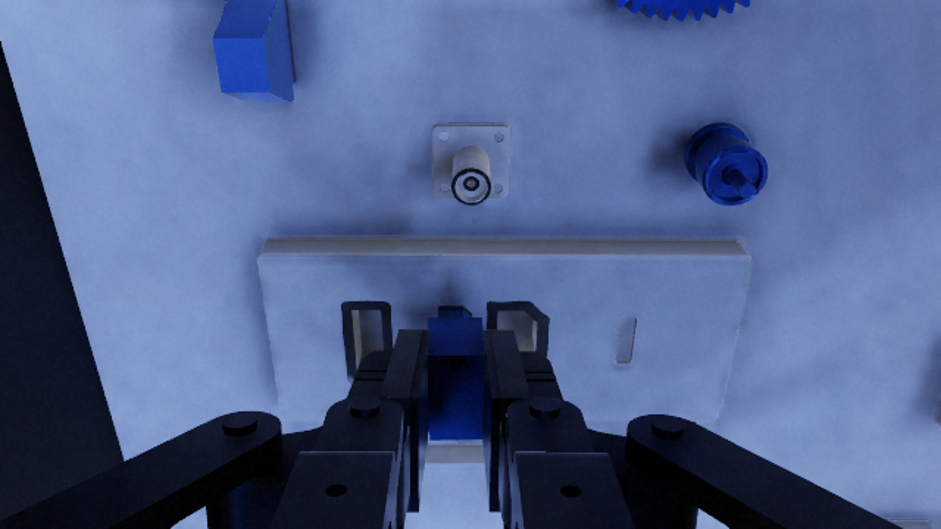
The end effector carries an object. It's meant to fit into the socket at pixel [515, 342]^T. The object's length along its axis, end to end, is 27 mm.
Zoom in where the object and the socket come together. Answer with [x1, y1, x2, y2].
[360, 230, 620, 490]
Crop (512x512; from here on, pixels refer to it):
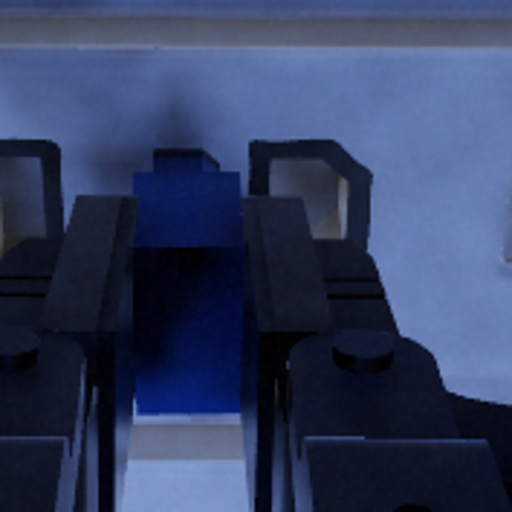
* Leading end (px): [187, 209]
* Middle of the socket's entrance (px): [306, 221]
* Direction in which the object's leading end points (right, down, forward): [-0.02, -0.40, 0.92]
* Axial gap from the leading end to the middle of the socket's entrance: 3.2 mm
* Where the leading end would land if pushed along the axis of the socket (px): [188, 194]
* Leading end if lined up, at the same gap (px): [307, 236]
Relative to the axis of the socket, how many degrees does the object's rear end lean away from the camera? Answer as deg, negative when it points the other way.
-4.6
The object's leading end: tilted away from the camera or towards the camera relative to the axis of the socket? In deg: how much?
4.6 degrees away
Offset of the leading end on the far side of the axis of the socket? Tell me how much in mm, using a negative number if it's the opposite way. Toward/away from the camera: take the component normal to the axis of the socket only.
-4.6
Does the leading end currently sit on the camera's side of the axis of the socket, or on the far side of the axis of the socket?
Camera's side
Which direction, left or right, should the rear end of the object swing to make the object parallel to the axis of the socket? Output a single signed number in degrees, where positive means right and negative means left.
-1.3
